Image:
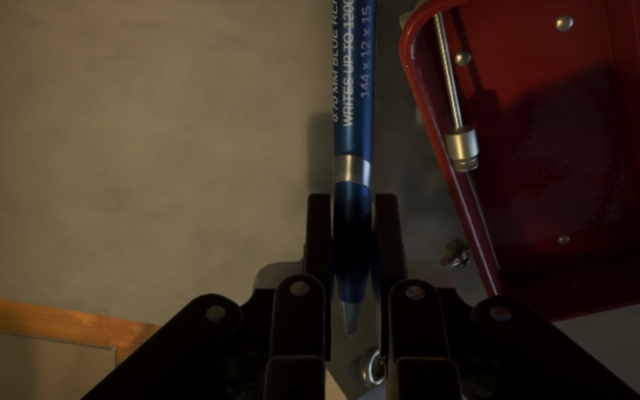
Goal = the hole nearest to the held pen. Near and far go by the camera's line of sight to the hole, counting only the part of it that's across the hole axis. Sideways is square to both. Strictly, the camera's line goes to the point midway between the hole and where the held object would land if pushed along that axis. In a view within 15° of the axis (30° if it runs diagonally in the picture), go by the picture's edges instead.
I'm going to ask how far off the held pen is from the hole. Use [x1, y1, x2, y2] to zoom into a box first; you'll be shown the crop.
[250, 210, 440, 400]
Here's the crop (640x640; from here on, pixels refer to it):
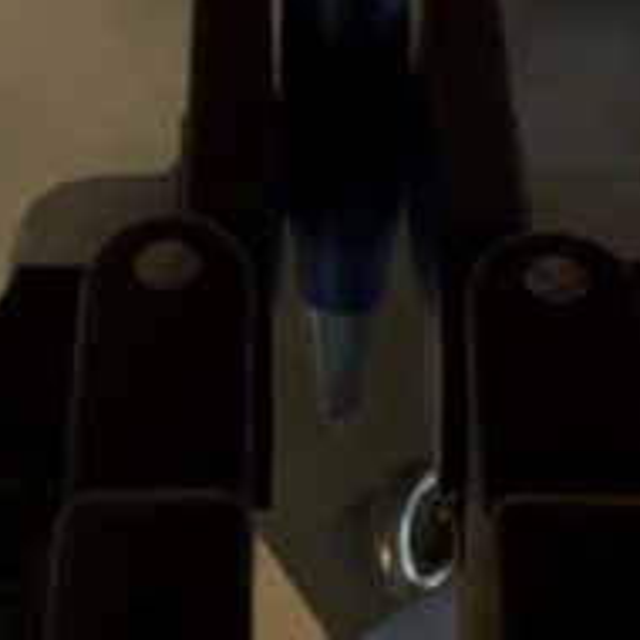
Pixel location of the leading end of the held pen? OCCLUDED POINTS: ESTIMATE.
(340, 419)
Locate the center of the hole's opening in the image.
(378, 529)
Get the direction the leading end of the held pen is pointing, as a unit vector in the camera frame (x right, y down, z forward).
[0.01, 0.89, 0.45]
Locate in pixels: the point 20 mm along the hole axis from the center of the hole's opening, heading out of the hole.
(284, 388)
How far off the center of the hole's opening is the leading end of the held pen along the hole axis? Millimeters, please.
7.8 mm
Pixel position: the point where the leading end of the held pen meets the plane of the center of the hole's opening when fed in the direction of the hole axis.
(374, 472)
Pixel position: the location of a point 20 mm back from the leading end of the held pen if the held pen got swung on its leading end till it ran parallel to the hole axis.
(246, 273)
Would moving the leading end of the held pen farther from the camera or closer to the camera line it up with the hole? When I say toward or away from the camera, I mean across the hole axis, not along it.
closer
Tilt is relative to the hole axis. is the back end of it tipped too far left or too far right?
right
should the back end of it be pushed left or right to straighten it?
left
